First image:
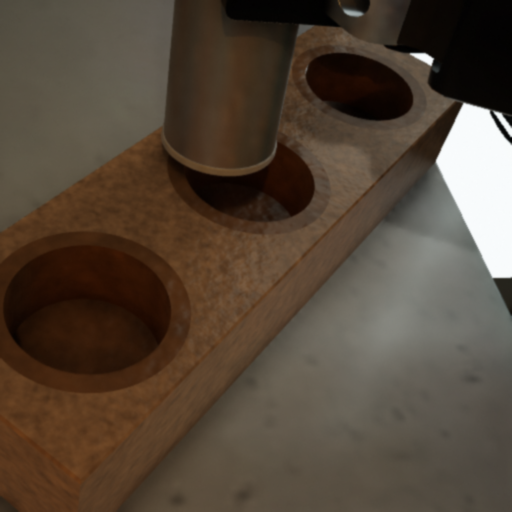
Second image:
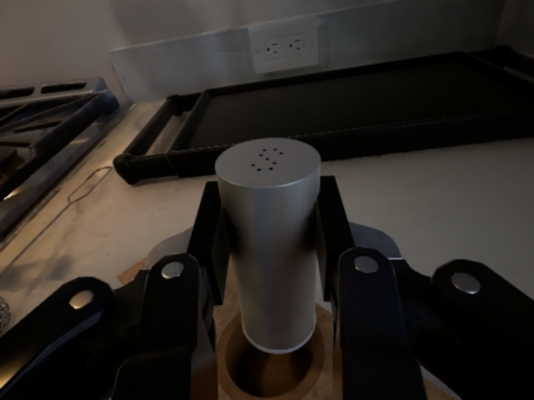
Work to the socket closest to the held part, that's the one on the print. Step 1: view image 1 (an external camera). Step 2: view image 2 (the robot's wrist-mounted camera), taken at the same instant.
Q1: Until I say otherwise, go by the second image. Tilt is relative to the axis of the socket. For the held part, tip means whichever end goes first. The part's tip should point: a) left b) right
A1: b

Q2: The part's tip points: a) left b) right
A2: a

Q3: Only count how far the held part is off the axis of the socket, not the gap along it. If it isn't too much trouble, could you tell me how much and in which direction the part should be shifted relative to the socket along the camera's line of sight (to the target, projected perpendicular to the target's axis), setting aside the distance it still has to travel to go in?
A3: 8.3 mm toward the camera

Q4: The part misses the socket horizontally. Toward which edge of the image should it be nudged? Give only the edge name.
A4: left

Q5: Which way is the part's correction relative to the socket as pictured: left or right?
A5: Left

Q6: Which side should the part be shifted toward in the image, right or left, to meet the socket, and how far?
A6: Left, 7.5 mm
